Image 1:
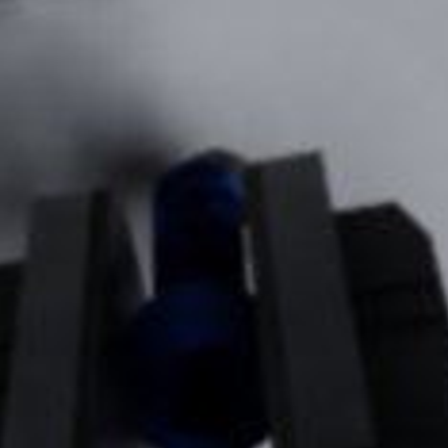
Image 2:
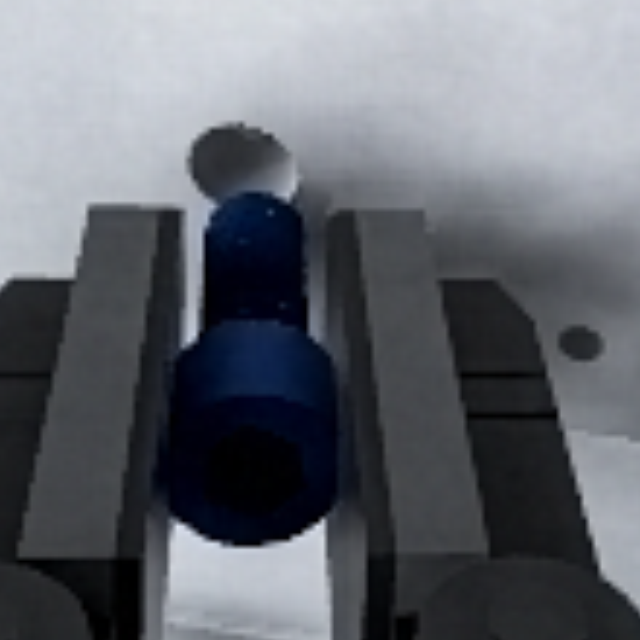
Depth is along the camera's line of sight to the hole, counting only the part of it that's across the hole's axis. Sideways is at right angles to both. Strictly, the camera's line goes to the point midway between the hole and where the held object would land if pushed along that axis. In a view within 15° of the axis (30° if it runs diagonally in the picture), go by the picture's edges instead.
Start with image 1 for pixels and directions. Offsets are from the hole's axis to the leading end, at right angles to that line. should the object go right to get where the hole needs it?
yes
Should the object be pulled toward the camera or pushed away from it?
pushed
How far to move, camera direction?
3 mm away from the camera.
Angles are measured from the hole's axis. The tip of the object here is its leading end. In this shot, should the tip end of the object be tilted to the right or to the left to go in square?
It should be tilted to the left.
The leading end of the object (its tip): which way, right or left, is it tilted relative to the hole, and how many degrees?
Right, 15°
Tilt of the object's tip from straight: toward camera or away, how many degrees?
Toward, 5°
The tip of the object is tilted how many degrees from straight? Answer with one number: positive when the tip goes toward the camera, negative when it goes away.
+5°
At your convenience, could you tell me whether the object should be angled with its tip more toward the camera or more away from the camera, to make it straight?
Away
